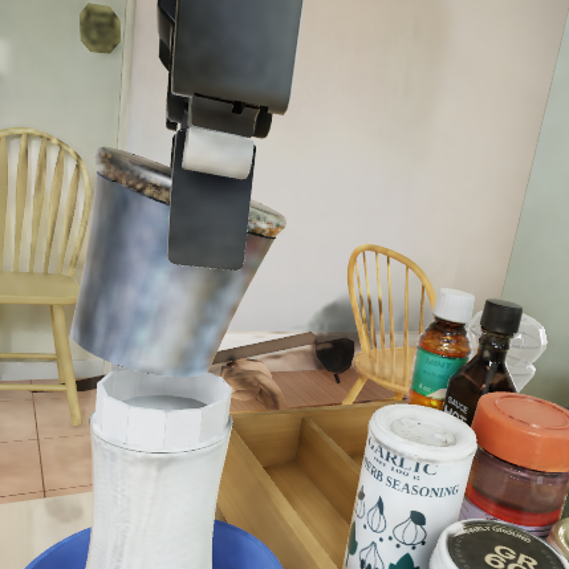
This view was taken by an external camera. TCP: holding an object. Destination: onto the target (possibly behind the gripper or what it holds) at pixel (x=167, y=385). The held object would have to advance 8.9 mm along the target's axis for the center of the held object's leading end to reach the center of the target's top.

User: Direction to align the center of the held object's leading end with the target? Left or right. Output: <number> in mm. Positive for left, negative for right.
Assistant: -9
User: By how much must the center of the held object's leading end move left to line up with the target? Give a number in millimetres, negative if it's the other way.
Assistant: -9
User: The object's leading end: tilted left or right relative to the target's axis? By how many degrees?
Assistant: left, 12°
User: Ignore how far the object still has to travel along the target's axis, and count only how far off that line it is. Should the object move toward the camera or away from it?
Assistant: toward
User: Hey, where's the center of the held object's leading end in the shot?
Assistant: (143, 348)
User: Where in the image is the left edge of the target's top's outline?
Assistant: (97, 383)
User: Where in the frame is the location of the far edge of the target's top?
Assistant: (168, 363)
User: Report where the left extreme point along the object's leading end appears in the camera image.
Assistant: (70, 330)
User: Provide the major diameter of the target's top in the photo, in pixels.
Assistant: 134 px
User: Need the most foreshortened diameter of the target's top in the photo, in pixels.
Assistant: 48 px
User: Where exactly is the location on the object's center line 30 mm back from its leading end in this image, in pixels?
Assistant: (169, 270)
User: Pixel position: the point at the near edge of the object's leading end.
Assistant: (140, 372)
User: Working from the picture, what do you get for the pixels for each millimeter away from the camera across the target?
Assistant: 1.1
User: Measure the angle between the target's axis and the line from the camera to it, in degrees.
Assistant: 68°
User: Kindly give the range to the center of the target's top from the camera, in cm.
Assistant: 21.3 cm
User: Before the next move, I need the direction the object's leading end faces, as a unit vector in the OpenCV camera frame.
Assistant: [-0.37, 0.92, 0.15]
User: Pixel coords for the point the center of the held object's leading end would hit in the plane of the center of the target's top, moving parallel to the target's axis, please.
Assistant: (141, 372)
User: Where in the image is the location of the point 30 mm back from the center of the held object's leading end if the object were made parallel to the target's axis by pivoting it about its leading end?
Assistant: (150, 267)
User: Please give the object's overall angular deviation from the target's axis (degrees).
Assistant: 12°
